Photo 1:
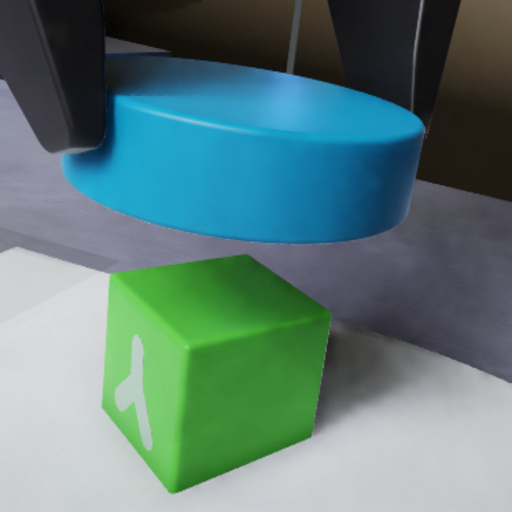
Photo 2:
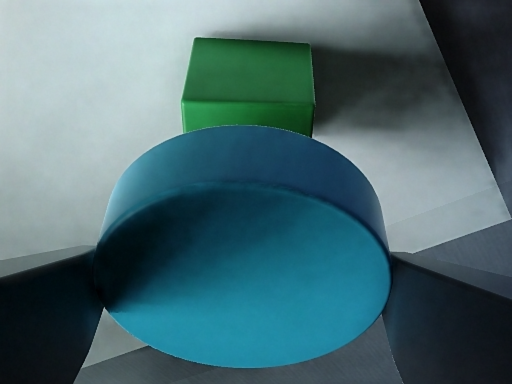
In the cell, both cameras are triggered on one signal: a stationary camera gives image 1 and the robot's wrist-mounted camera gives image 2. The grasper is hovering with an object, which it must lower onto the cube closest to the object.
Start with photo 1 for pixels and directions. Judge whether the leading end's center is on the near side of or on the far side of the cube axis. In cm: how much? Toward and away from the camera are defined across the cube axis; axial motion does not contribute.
Near side, 0.17 cm
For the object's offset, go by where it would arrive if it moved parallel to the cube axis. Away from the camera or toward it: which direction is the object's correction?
Away from the camera.
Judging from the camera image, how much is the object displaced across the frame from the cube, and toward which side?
1.5 mm toward the right
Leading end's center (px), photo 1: [244, 182]
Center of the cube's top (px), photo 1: [221, 291]
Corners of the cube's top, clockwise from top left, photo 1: [106, 271], [248, 251], [336, 312], [185, 347]
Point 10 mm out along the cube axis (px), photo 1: [228, 235]
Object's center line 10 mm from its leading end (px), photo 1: [253, 119]
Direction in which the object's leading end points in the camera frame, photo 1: [-0.19, 0.94, 0.30]
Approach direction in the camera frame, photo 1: [-0.18, 0.94, 0.30]
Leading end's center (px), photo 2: [245, 231]
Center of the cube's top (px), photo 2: [247, 155]
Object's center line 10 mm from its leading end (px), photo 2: [243, 272]
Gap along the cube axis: 1.97 cm
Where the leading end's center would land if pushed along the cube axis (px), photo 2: [248, 164]
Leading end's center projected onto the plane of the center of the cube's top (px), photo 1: [230, 297]
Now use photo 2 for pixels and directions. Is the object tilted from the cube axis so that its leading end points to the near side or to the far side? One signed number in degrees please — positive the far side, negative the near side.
0
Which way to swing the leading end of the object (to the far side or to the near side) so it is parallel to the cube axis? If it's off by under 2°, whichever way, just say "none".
none
